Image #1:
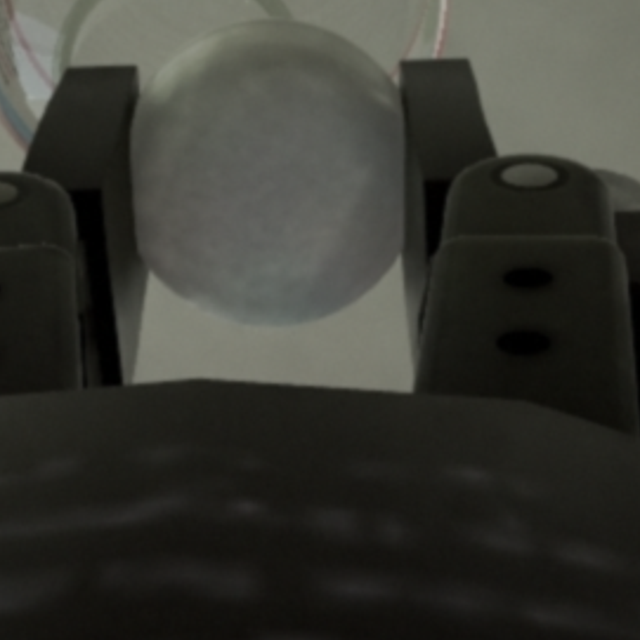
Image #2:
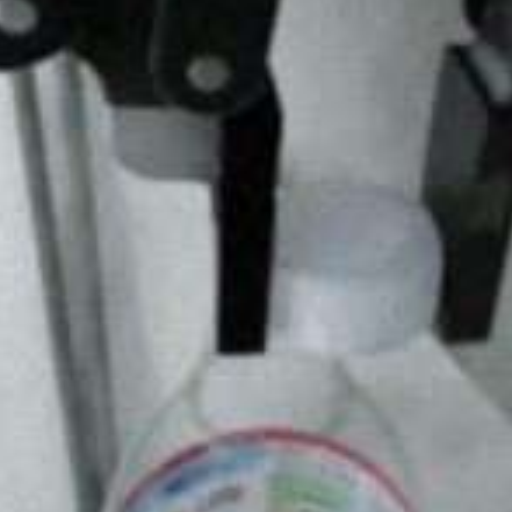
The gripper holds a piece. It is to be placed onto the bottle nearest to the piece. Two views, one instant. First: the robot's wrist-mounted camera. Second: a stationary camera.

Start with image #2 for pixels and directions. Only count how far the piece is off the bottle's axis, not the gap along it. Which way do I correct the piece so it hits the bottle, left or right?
left
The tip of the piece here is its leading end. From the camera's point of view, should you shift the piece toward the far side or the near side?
The far side
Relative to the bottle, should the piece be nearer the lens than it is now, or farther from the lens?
Farther
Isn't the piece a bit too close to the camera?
Yes
